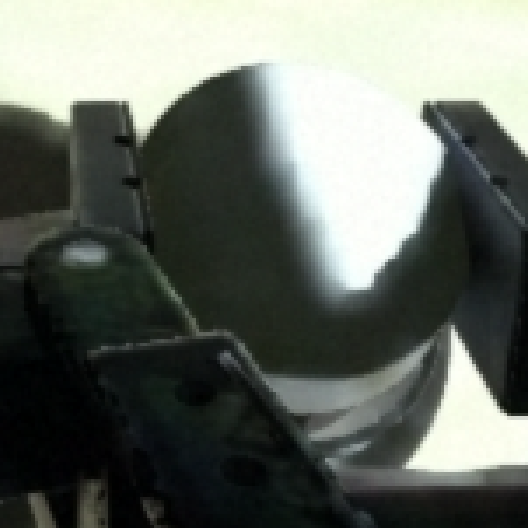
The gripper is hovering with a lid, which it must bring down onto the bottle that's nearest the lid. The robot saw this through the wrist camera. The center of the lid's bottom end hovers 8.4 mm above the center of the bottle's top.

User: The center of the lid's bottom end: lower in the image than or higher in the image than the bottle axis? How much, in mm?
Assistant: higher, 7 mm
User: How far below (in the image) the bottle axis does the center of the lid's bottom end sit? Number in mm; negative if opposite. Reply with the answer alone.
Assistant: -7
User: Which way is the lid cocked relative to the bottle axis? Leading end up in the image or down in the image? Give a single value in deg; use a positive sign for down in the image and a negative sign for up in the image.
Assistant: +15
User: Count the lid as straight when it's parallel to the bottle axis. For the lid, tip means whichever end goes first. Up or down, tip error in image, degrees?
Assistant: Down 15°
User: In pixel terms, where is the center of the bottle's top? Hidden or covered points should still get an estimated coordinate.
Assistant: x=308, y=310
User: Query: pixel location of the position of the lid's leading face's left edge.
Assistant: x=119, y=249
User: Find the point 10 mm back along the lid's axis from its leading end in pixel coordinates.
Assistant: x=298, y=214
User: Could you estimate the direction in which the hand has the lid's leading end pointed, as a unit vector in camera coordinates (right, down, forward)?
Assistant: [-0.02, 0.52, 0.86]
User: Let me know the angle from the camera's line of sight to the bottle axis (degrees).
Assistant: 15°
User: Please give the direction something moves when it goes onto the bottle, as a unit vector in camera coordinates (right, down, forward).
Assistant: [-0.08, 0.27, 0.96]
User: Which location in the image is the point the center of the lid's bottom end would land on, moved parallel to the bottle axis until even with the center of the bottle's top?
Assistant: x=269, y=255
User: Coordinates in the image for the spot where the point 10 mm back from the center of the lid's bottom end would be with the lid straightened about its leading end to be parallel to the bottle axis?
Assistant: x=305, y=237
